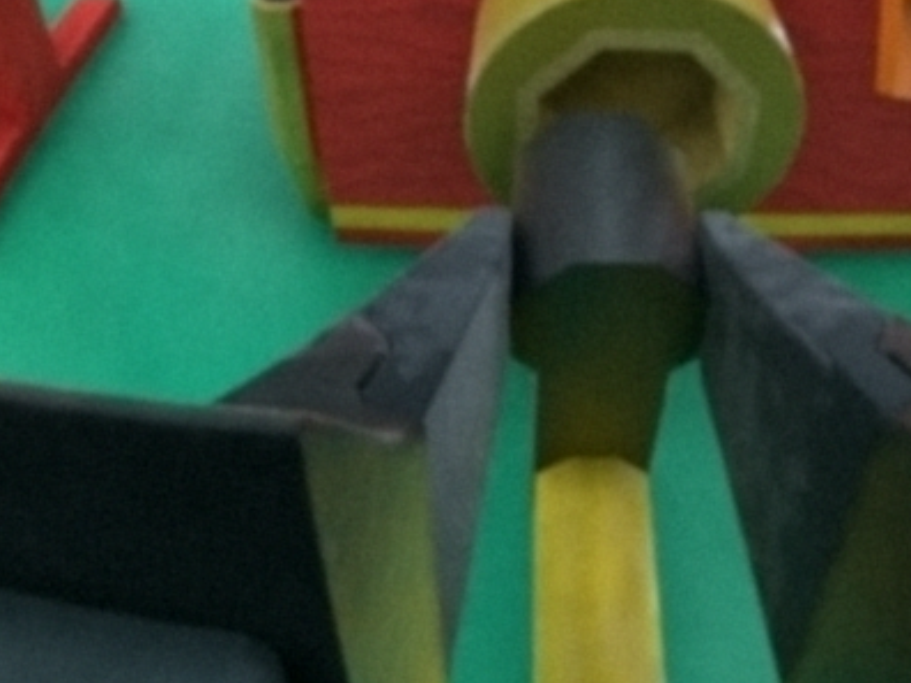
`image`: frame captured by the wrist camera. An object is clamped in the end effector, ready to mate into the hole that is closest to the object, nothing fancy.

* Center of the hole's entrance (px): (637, 133)
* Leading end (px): (596, 178)
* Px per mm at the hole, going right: 7.2
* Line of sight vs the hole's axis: 38.3°
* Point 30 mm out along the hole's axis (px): (657, 297)
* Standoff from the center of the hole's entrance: 7.0 mm
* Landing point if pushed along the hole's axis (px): (594, 145)
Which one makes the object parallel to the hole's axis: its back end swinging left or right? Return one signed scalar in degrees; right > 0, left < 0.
-0.7
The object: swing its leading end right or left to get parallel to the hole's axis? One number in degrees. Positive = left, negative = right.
-0.7
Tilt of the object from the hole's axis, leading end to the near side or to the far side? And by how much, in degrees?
Far side, 1.4°
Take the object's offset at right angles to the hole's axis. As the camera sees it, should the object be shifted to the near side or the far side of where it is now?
the near side
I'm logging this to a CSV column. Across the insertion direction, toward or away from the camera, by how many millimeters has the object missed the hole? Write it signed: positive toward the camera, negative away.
-1.4
